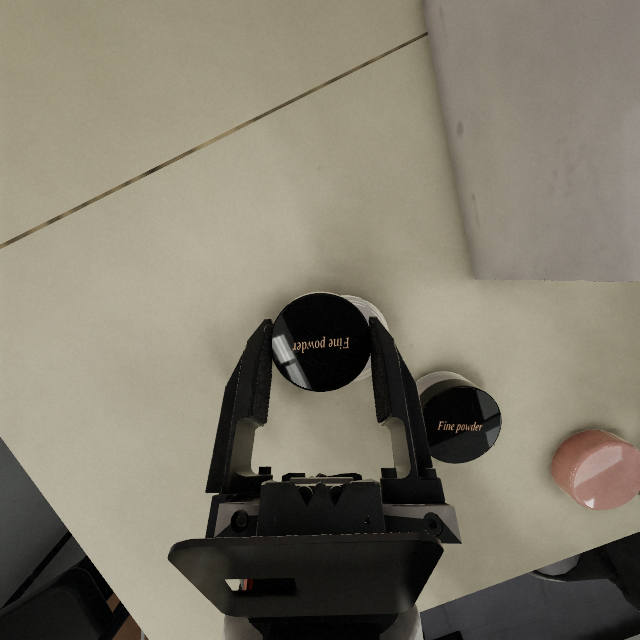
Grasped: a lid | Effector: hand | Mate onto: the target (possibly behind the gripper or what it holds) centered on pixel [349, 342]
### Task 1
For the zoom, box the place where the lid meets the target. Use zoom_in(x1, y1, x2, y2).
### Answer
zoom_in(180, 240, 450, 510)
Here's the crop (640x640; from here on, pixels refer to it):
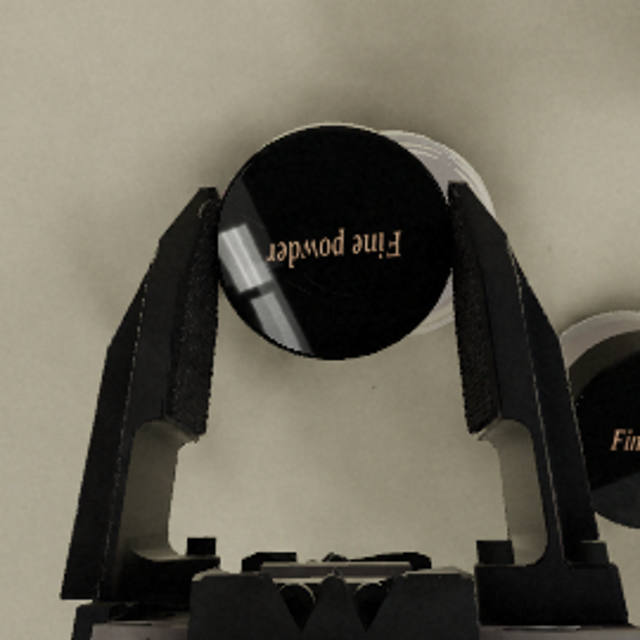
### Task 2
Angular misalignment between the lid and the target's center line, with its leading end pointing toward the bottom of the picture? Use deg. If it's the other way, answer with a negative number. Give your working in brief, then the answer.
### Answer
Leading end at (333, 234)
10 mm back along its center line: (333, 245)
If it were straight, that would be at (333, 246)
The difference has a component of 0.2 px toward the top of the picture
At about 4.48 px/mm, that's 0.2 / 4.48 = 0.0 mm
Its rear end leans asin(0.0 / 10) = 0° that way
So: 0
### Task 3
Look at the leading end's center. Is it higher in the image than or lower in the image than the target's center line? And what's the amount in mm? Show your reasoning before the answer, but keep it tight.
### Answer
Leading end at (333, 234), target at (401, 243)
Gap along the axis ≈ 5.8 mm
Pushed straight on, it lands at (332, 228)
Its miss has a component of 15.1 px toward the top of the picture
Scale that way ≈ 3.99 px/mm
Offset = 15.1 / 3.99 = 3.8 mm
So: higher, 3.8 mm
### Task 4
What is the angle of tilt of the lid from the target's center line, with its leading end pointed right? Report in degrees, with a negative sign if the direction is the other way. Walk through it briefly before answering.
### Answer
Leading end at (333, 234)
10 mm back along its center line: (333, 245)
If it were straight, that would be at (333, 246)
The difference has a component of 0.2 px left
At about 4.62 px/mm, that's 0.2 / 4.62 = 0.0 mm
Its rear end leans asin(0.0 / 10) = 0° that way
So: 0
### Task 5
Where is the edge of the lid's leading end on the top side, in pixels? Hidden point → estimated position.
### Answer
(333, 122)
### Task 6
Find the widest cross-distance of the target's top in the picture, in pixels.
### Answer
199 px
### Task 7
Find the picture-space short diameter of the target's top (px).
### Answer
189 px
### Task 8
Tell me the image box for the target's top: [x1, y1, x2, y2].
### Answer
[303, 146, 498, 335]
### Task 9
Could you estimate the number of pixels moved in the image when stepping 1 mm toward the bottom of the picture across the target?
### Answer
4.0
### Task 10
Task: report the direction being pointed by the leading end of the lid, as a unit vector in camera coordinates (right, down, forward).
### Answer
[-0.01, -0.16, 0.99]
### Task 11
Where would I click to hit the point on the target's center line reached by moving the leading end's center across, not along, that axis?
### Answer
(404, 250)
